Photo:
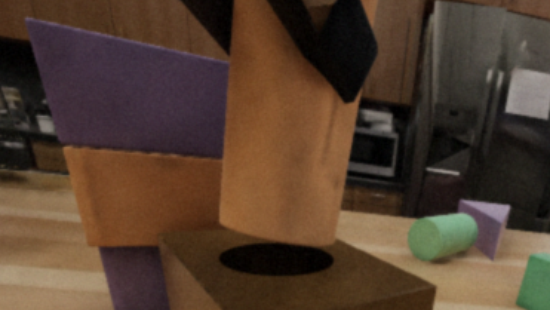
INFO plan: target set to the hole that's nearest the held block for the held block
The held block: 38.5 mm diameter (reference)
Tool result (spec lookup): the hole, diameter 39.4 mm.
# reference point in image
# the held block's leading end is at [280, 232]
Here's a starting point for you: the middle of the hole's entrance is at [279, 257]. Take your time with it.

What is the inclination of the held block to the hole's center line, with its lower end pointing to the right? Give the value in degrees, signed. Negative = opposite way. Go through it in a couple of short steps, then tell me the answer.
Lower end at [280, 232]
50 mm back along its center line: [300, 72]
If it were straight, that would be at [275, 63]
The difference has a component of 25.7 px to the right
At about 3.56 px/mm, that's 25.7 / 3.56 = 7.2 mm
Its tail end leans asin(7.2 / 50) = 8° that way, so its lower end points to the left
So: -8

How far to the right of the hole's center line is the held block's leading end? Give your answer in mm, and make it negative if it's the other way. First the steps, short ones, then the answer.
Lower end at [280, 232], hole at [279, 257]
Gap along the axis ≈ 9.3 mm
Pushed straight in, it lands at [280, 257]
Its miss has a component of 1.4 px to the right
Scale that way ≈ 2.9 px/mm
Offset = 1.4 / 2.9 = 0.5 mm
So: +0.5

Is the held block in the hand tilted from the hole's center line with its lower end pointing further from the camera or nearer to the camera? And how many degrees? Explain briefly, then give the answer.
If it were straight, the held block would be seen about 76° from end-on
It's seen about 80° from end-on
Its tail end leans 80 - 76 = 4° further from the camera, so its lower end points nearer to the camera
So: 4° nearer
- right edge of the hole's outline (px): [333, 258]
